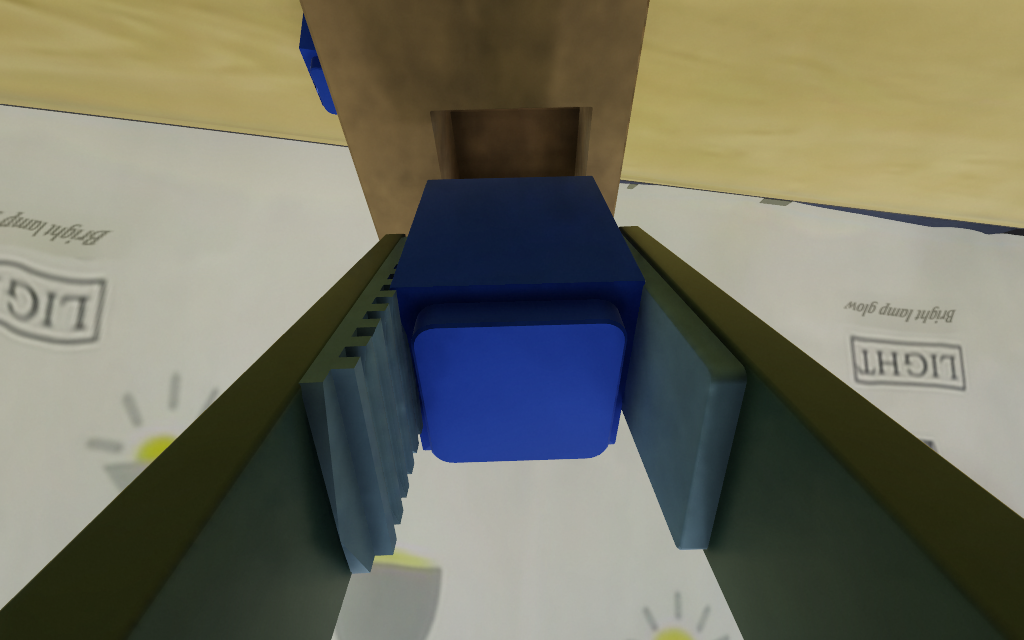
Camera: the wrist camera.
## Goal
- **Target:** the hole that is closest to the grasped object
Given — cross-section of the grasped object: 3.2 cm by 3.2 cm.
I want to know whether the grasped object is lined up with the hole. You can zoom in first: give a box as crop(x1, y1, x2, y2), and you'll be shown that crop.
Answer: crop(140, 0, 720, 580)
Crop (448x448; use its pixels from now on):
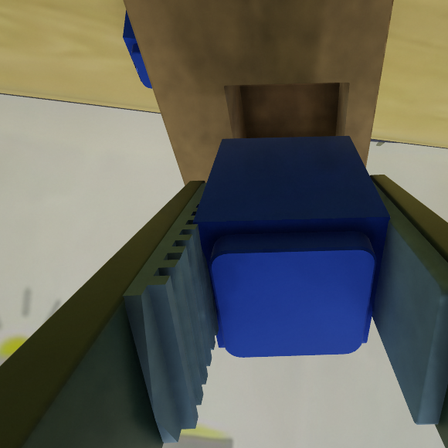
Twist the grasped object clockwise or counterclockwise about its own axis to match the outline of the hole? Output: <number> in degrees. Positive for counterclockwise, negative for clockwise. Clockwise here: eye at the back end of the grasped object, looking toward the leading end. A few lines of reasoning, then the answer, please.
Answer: Across its leading end, its midline runs from [228, 195] to [344, 192]
Matched to the hole, that would run from [228, 197] to [344, 191]
So it's rolled about 1° clockwise
Final answer: +1
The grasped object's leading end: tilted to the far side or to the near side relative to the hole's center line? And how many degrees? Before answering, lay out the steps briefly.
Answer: Leading end at [286, 194]
30 mm back along its center line: [290, 262]
If it were straight, that would be at [283, 285]
The difference has a component of 19.1 px to the near side
At about 2.74 px/mm, that's 19.1 / 2.74 = 7.0 mm
Its back end leans asin(7.0 / 30) = 13° that way, so its leading end points to the far side
Final answer: Far side, 13°
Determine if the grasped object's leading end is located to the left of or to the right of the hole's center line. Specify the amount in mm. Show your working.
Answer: Leading end at [286, 194], hole at [288, 139]
Gap along the axis ≈ 26.7 mm
Pushed straight in, it lands at [288, 139]
Its miss has a component of 0.6 px right
Scale that way ≈ 3.08 px/mm
Offset = 0.6 / 3.08 = 0.2 mm
Final answer: Right, 0.2 mm
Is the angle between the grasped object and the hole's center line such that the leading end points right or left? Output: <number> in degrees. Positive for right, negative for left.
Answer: -3
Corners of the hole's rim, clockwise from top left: [223, 85], [349, 82], [339, 182], [240, 183]
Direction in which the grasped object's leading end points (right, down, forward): [-0.03, -0.59, 0.80]
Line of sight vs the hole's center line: 33°
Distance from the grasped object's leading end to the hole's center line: 0.2 mm
